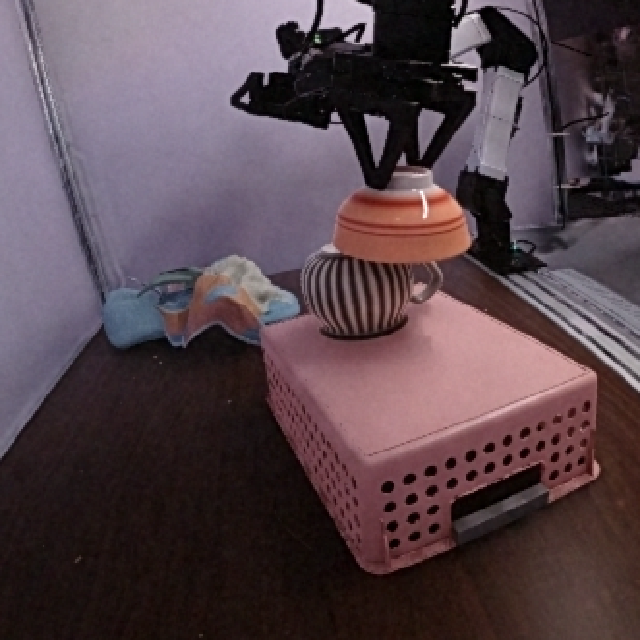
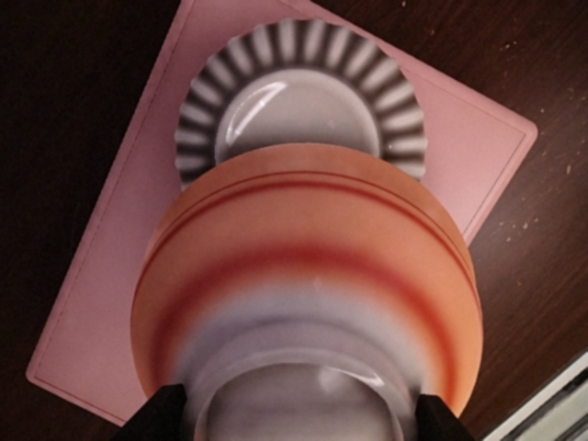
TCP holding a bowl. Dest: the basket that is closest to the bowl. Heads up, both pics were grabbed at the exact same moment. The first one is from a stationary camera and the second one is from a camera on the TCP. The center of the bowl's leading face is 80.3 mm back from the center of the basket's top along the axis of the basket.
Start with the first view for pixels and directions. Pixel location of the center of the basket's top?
[403, 343]

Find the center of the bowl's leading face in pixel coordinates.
[401, 240]

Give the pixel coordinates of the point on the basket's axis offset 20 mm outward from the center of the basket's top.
[400, 321]

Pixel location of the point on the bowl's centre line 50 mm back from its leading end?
[399, 181]

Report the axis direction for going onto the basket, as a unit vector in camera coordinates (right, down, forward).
[0.21, 0.86, 0.46]

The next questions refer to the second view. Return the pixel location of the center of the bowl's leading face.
[304, 307]

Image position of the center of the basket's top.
[257, 266]

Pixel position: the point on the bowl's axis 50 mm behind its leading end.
[299, 418]

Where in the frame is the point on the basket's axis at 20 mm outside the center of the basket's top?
[251, 278]

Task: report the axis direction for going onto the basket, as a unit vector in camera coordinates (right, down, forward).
[0.05, -0.18, 0.98]

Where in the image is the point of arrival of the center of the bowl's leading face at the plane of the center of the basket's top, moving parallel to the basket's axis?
[309, 249]

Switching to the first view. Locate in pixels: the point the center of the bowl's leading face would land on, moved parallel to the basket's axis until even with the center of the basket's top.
[412, 329]

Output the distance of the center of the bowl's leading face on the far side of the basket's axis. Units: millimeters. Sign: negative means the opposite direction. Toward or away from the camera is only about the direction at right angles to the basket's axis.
+29

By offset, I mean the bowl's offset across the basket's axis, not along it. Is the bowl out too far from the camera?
Yes

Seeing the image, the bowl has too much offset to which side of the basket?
The right

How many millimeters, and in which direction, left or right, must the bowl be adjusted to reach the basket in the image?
9 mm, left

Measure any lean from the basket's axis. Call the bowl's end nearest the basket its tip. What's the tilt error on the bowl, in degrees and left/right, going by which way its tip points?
6° left

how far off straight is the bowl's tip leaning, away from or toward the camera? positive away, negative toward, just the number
+5°

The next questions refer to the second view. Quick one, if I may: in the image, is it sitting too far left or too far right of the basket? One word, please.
right

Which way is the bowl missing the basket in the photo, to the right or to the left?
It's missing it to the right.
